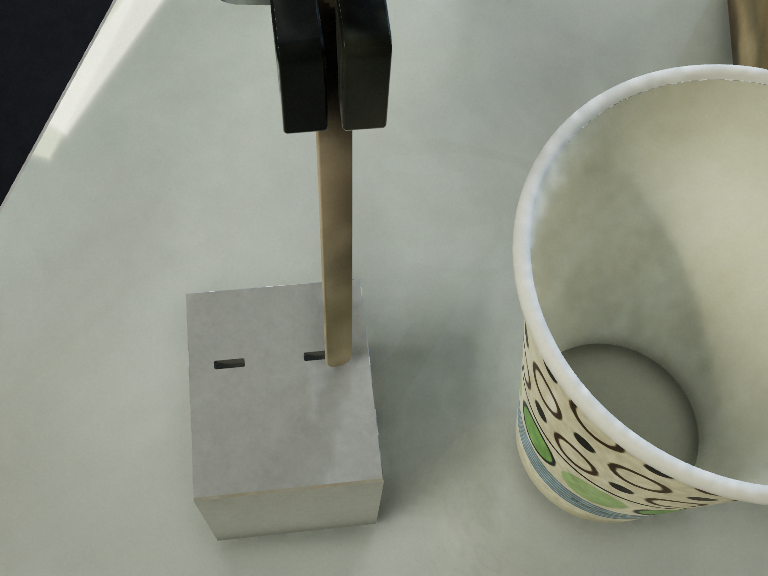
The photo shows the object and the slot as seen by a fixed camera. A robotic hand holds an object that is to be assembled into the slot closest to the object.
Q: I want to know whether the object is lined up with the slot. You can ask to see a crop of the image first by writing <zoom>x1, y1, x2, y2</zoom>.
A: <zoom>270, 290, 400, 420</zoom>
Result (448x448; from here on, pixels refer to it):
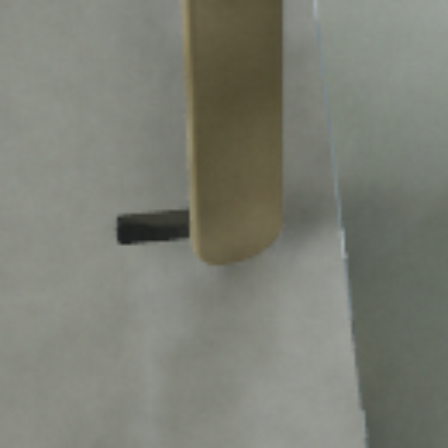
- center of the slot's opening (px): (168, 225)
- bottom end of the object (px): (237, 255)
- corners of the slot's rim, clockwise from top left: (114, 215), (219, 206), (222, 235), (117, 245)
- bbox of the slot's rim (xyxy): [114, 206, 222, 245]
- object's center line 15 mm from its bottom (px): (235, 137)
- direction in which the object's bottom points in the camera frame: [-0.03, 0.57, 0.82]
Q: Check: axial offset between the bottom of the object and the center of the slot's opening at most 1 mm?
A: yes
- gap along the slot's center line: 0.1 cm
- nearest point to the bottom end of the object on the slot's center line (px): (168, 222)
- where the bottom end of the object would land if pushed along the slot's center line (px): (237, 258)
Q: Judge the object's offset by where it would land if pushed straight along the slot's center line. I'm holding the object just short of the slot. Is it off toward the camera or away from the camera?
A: It's off toward the camera.
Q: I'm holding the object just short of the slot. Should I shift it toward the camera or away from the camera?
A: I should shift it away from the camera.
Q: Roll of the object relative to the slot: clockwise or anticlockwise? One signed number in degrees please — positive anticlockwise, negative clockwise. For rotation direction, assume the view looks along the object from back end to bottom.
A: 14
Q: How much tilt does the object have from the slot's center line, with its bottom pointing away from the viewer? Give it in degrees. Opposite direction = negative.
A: -11
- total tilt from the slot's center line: 11 degrees
